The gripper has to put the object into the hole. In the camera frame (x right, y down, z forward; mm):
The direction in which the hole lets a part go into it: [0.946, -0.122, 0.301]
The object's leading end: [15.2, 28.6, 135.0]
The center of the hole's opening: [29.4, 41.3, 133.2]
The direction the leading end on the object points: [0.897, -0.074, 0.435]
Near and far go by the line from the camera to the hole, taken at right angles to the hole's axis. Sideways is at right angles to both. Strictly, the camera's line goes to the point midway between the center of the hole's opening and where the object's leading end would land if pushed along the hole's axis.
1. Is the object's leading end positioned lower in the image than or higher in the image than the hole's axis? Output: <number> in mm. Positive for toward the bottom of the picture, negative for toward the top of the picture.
-15.4

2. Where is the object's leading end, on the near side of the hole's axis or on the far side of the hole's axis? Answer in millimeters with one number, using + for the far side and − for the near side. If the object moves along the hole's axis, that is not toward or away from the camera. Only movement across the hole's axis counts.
+1.0

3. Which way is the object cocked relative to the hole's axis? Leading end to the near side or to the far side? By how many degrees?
Far side, 9°
